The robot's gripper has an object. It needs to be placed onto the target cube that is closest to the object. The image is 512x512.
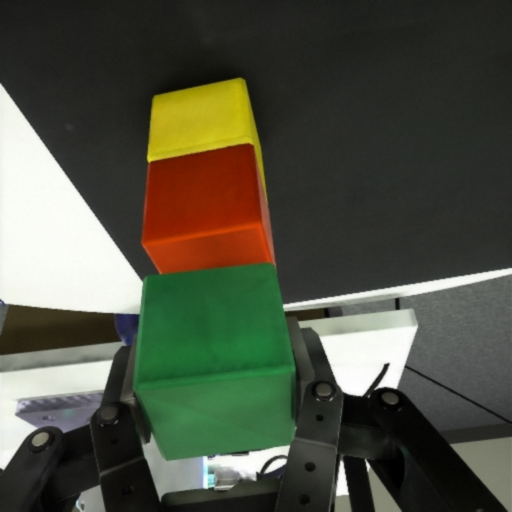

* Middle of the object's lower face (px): (216, 309)
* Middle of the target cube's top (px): (215, 268)
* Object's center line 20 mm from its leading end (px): (218, 348)
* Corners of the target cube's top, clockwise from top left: (141, 244), (260, 224), (277, 288), (177, 304)
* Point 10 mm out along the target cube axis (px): (215, 288)
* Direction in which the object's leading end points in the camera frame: [-0.10, -0.66, 0.74]
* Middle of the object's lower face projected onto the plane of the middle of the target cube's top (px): (214, 269)
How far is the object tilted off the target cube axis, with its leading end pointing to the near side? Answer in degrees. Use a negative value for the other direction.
-12
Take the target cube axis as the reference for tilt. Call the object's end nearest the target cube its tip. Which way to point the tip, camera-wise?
Toward the camera.
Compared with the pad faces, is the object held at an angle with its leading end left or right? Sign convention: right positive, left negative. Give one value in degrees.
0
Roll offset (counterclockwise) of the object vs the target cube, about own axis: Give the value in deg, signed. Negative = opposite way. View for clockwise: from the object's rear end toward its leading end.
-8
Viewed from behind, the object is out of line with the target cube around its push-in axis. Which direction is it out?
Clockwise
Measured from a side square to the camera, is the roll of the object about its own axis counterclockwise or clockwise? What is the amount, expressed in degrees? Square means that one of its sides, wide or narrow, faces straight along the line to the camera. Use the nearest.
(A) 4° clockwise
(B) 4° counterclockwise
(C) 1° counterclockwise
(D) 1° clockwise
B
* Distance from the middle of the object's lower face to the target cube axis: 0.4 mm
